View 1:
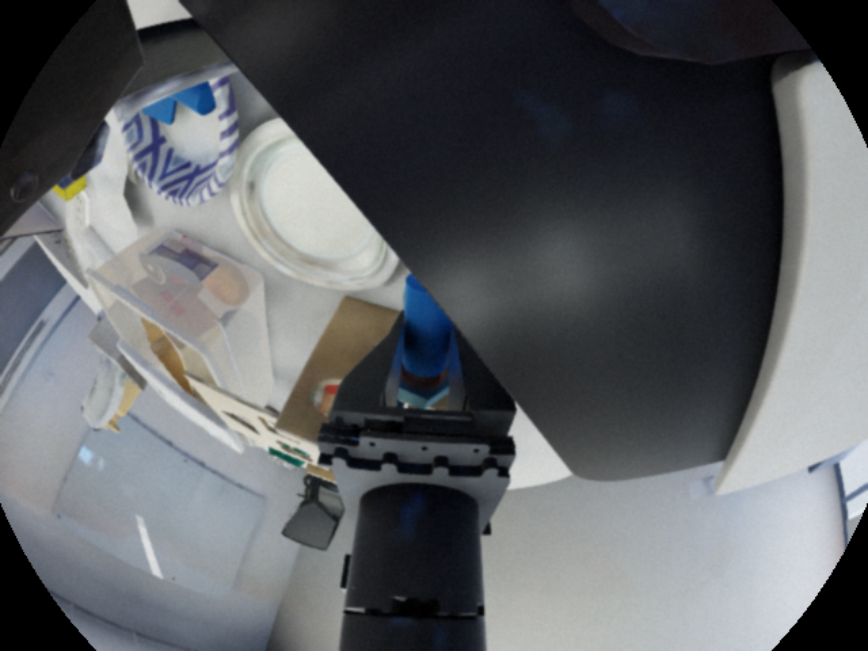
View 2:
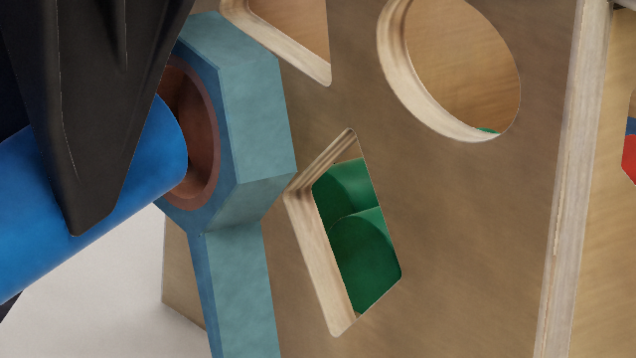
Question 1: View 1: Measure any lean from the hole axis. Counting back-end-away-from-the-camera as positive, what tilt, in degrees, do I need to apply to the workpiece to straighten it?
-14 degrees
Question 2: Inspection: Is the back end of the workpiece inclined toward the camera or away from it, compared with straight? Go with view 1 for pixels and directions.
The back end is inclined 14° away from the camera.
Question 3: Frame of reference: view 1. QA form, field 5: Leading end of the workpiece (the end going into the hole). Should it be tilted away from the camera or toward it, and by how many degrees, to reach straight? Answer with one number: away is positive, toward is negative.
14°
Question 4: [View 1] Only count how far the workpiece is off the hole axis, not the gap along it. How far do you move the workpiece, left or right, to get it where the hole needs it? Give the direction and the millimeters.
1 mm left
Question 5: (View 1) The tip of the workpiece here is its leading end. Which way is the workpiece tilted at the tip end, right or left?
Right
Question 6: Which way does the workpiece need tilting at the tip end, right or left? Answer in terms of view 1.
Left
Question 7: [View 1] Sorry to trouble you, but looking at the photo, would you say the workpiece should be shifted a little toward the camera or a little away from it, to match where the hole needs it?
away
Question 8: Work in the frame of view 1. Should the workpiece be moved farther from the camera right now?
Yes
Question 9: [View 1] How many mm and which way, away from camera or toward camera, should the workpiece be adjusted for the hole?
2 mm away from the camera.
